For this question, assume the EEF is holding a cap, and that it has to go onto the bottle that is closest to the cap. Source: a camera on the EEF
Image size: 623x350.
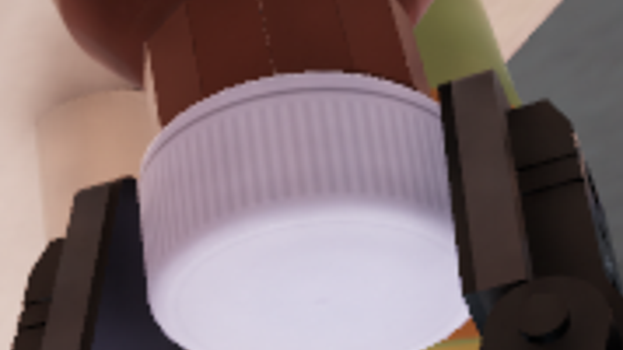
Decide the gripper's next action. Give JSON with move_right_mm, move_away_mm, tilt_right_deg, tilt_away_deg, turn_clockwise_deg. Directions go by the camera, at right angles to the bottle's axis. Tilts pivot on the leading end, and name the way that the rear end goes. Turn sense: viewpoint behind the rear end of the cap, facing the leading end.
{"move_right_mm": -0.2, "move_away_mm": -0.2, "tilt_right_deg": 6, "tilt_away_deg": 5, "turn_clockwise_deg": 0}

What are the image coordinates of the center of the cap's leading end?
[303, 167]

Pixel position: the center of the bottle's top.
[298, 150]

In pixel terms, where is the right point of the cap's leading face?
[468, 145]

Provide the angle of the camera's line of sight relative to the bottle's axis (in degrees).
60.3

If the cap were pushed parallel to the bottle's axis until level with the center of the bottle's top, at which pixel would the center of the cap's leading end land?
[300, 150]
